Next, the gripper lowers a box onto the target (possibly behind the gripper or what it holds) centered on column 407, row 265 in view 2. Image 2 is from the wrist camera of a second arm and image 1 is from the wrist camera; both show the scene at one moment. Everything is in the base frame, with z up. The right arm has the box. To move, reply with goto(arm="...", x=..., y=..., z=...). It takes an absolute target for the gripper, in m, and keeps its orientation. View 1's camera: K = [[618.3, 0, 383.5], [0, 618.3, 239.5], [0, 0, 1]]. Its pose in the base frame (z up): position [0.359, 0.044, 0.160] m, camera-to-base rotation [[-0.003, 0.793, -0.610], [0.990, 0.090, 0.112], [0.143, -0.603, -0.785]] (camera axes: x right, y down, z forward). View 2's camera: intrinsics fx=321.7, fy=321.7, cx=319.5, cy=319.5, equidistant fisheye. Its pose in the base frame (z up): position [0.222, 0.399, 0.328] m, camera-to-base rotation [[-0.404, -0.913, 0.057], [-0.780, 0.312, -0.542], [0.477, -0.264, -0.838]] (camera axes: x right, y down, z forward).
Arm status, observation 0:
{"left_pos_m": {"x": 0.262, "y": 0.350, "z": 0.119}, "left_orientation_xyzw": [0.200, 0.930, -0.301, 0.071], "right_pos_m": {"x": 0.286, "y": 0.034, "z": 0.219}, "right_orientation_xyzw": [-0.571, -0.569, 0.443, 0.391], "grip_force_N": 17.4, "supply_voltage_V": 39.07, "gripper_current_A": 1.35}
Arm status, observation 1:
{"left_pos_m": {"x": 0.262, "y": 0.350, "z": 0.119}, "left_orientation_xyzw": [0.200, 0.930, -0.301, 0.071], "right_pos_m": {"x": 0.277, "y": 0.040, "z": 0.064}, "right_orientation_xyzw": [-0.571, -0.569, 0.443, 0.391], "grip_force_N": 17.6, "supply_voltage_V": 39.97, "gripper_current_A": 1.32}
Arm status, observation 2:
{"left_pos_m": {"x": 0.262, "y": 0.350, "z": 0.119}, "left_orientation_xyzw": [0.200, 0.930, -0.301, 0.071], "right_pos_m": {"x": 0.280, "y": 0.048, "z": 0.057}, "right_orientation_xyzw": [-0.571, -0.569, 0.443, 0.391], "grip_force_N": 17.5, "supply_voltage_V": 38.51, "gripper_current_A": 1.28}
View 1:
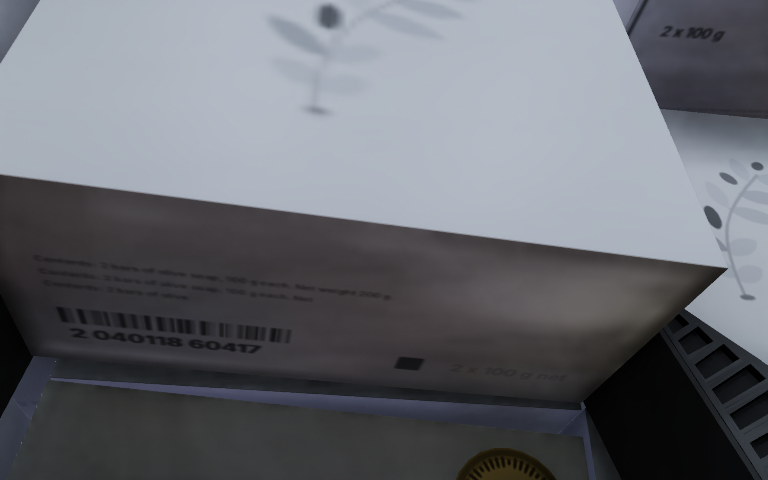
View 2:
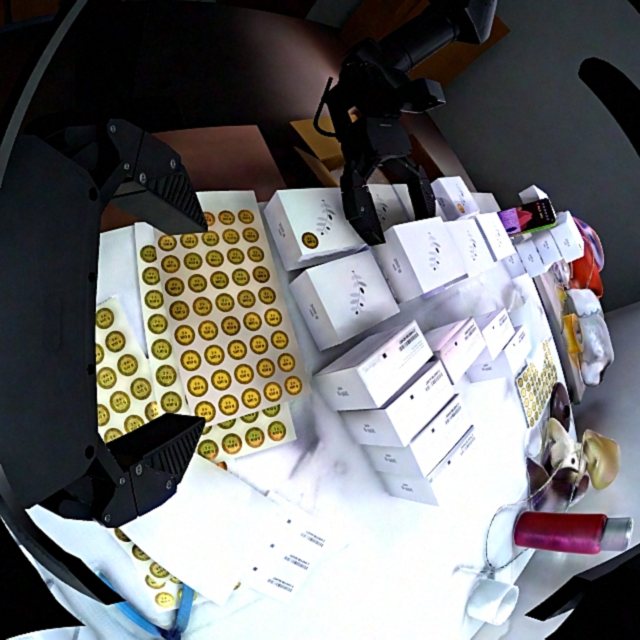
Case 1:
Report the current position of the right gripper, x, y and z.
{"x": 0.280, "y": 0.048, "z": 0.057}
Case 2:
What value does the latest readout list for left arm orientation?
[0.200, 0.930, -0.301, 0.071]
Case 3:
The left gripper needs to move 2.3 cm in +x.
goto(arm="left", x=0.285, y=0.350, z=0.119)
